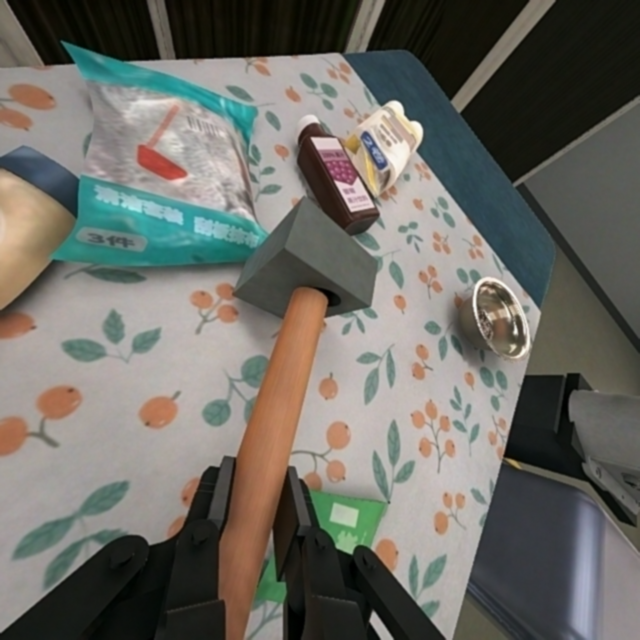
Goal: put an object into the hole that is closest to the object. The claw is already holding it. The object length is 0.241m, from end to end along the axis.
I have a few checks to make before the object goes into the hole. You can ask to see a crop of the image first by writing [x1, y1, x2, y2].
[210, 250, 420, 460]
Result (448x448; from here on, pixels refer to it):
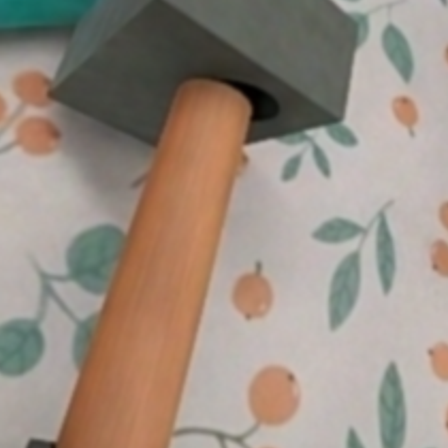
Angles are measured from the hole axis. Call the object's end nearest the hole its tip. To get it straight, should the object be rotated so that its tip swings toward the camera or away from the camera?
Toward the camera
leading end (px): (215,99)
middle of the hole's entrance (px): (240,101)
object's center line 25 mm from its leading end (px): (195,165)
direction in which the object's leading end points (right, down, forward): [0.23, -0.89, 0.39]
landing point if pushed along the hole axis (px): (216,94)
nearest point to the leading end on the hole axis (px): (239,106)
